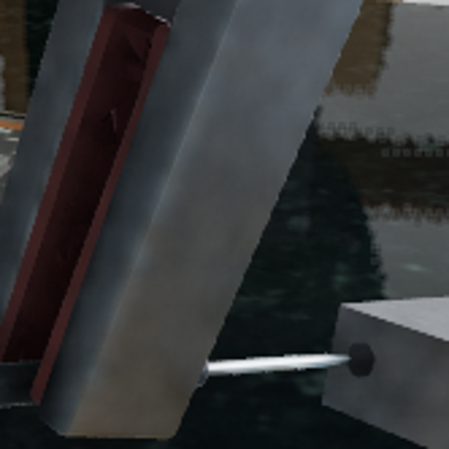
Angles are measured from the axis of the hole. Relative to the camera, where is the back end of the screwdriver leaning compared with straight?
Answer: Toward the camera
